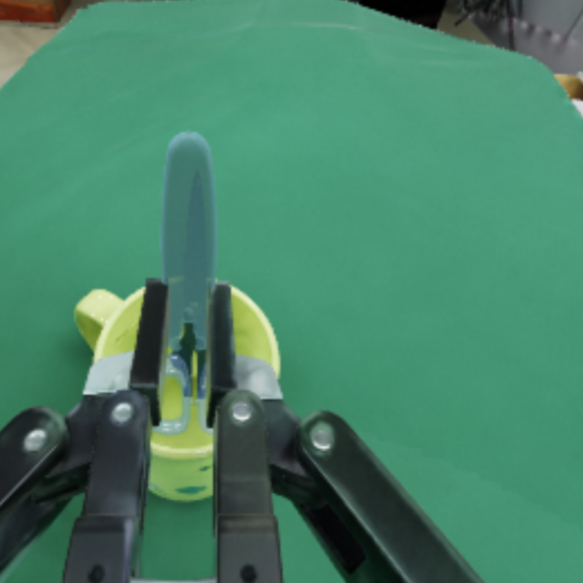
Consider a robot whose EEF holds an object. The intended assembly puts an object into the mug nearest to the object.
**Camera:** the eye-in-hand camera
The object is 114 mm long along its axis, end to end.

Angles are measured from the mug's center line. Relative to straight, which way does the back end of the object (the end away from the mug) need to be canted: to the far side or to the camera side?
Far side

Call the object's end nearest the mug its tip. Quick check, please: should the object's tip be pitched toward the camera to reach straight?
Yes

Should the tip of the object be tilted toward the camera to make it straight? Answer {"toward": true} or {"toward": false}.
{"toward": true}

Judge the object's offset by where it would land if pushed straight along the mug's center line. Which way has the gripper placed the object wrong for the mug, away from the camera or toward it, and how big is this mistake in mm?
Toward the camera, 8.1 mm.

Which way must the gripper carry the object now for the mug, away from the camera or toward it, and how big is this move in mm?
Away from the camera, 8.1 mm.

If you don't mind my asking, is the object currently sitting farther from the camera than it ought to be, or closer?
closer
